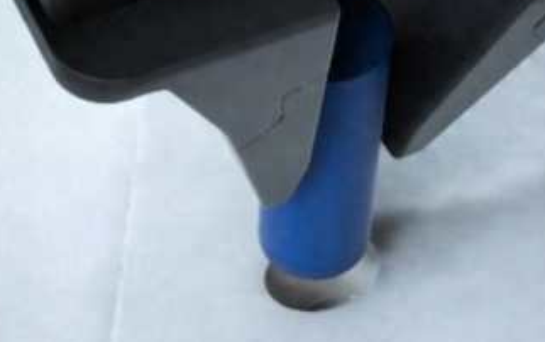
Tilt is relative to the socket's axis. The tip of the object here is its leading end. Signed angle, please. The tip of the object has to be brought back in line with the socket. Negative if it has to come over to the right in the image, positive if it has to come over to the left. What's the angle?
-10°
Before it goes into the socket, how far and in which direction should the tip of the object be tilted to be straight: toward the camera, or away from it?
19° toward the camera
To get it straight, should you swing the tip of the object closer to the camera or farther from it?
closer
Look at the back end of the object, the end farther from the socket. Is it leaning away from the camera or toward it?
Toward it
